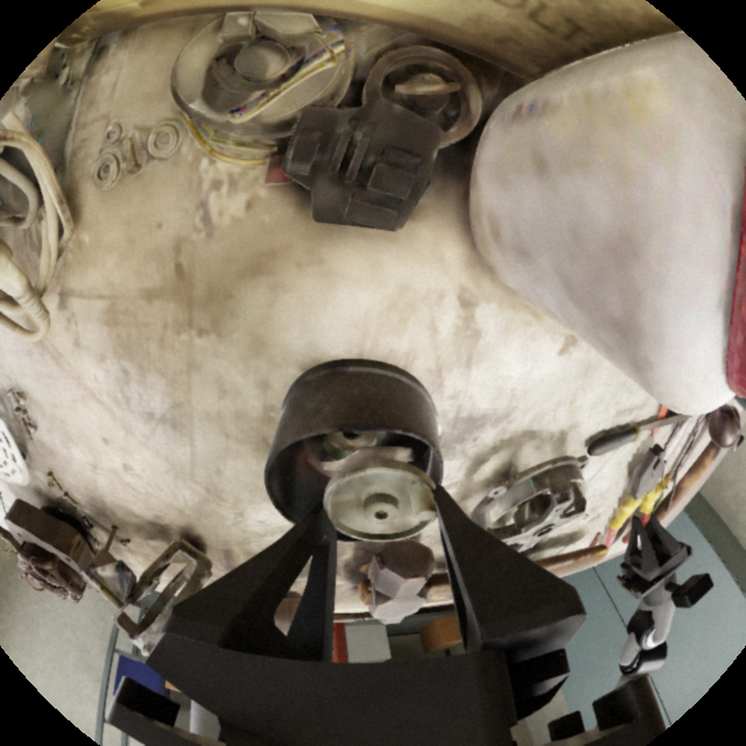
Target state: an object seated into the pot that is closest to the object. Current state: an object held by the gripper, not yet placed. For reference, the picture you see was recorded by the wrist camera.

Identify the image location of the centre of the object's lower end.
(380, 499)
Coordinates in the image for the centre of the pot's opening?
(354, 495)
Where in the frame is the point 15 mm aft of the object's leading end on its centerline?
(380, 530)
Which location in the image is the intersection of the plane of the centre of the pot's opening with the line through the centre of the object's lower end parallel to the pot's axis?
(379, 492)
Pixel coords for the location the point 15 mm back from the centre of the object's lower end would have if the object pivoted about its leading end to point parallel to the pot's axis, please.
(387, 531)
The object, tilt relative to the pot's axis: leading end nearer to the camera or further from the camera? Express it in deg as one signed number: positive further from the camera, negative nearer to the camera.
5
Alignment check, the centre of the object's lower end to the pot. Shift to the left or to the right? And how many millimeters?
Left, 9.9 mm
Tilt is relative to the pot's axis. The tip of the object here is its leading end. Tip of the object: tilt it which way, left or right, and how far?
10° to the left
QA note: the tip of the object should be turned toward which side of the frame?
Left
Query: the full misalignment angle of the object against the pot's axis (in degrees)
11 deg
